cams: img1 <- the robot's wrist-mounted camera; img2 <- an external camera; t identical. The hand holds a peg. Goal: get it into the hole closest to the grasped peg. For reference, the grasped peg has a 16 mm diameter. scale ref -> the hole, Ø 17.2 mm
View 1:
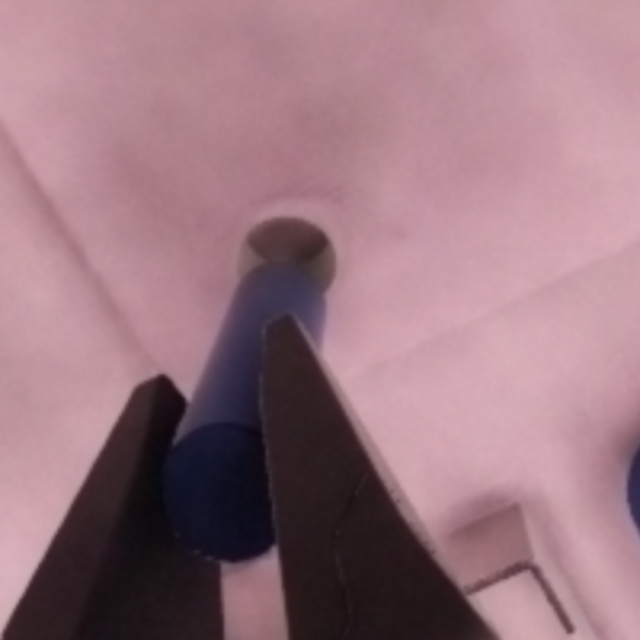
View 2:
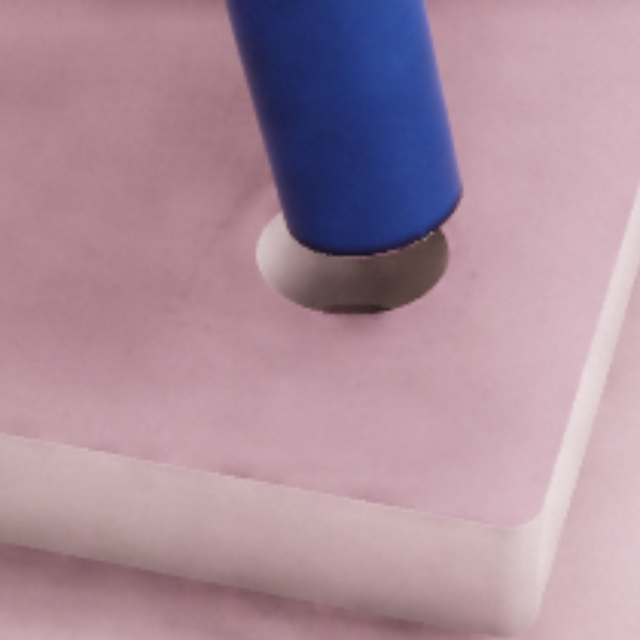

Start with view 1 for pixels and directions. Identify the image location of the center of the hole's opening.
(286, 263)
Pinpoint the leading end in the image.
(279, 309)
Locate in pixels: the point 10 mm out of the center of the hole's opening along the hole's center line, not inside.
(284, 297)
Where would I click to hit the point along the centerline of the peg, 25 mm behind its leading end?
(258, 384)
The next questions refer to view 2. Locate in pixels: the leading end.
(374, 205)
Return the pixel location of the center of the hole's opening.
(353, 251)
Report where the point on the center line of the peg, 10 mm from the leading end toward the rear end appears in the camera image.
(351, 109)
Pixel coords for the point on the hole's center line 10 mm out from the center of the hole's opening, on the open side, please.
(351, 162)
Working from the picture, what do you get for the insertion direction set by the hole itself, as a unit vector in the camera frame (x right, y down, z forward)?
[-0.03, 0.67, 0.74]
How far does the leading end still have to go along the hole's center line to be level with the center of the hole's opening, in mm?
7.7 mm
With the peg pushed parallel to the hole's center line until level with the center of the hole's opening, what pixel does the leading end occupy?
(375, 274)
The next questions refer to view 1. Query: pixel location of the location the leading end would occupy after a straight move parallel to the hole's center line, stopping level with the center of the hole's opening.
(280, 282)
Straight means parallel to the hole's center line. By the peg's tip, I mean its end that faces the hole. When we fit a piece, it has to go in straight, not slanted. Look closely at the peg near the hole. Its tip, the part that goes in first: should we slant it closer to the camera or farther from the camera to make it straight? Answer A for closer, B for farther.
A
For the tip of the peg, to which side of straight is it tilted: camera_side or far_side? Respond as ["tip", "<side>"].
["tip", "far_side"]
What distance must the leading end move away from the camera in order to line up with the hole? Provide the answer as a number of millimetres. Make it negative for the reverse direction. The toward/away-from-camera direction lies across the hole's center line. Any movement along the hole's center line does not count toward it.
-3.7
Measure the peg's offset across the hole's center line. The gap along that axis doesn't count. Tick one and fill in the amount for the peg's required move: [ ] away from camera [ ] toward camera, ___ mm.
Toward camera, 3.7 mm
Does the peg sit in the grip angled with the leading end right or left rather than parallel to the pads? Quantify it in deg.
0°
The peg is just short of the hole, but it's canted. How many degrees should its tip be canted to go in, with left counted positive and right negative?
+5°
